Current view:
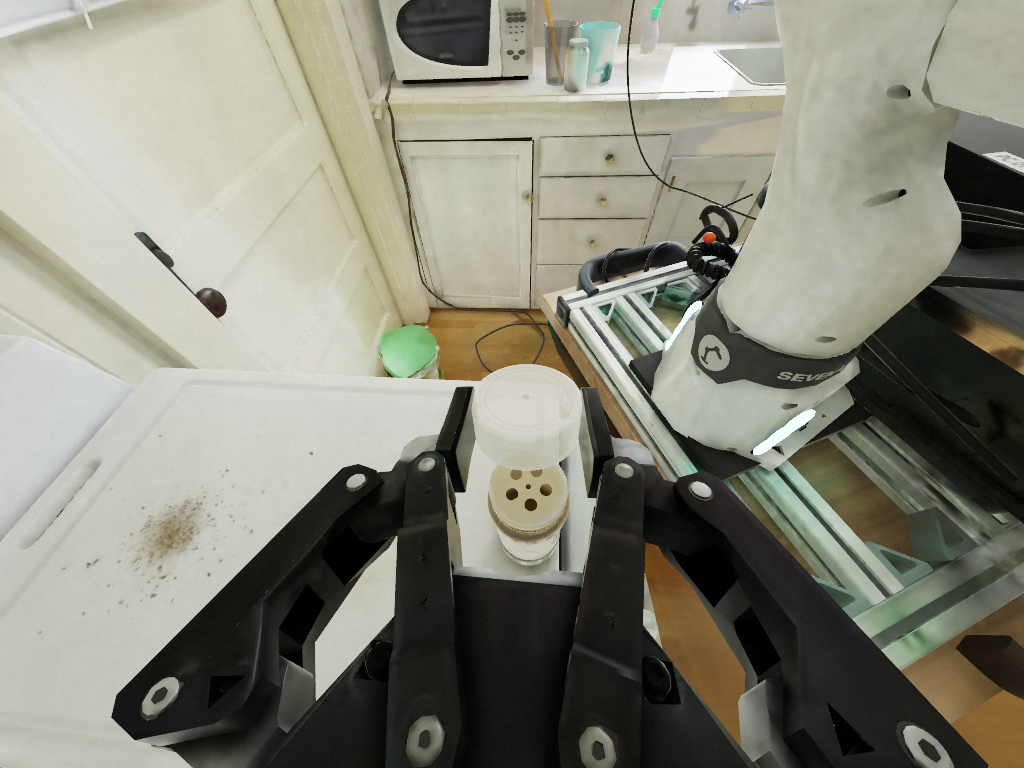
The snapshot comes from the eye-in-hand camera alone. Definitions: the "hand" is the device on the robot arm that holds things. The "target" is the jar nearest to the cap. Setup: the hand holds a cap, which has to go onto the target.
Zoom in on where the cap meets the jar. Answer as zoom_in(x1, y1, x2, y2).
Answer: zoom_in(410, 320, 620, 530)
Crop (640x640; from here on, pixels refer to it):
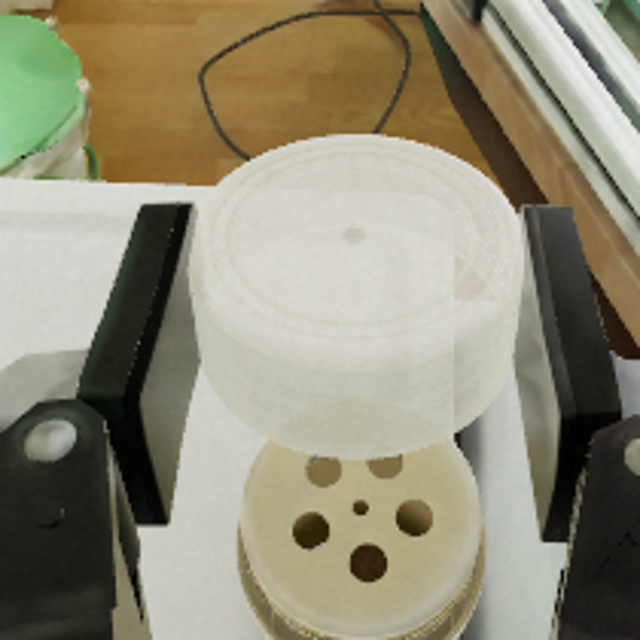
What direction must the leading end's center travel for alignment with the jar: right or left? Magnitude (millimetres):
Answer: 0.4 mm right
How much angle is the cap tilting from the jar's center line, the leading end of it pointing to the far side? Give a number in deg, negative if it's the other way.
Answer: -14
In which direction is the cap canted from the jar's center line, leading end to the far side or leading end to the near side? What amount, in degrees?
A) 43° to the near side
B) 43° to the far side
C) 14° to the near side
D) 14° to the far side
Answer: C
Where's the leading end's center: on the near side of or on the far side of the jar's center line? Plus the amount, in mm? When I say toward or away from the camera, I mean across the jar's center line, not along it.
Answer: 12.0 mm to the far side
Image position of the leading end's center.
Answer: (355, 328)
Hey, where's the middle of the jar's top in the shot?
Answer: (360, 506)
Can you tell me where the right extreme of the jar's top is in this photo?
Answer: (482, 506)
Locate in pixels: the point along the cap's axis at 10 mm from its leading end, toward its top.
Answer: (354, 277)
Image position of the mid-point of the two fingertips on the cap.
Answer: (355, 246)
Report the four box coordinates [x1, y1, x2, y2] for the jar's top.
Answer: [241, 395, 481, 633]
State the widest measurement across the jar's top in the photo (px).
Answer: 243
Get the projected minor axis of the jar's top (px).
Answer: 237
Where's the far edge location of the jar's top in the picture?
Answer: (358, 394)
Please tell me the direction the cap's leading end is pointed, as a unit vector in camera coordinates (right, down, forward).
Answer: [0.04, 0.76, 0.64]
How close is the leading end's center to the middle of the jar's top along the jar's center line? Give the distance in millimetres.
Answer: 38.3 mm
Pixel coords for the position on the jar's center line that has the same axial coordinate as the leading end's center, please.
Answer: (359, 408)
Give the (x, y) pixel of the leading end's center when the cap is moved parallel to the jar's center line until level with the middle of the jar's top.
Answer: (357, 436)
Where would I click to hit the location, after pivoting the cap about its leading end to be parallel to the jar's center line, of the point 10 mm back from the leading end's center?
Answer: (354, 291)
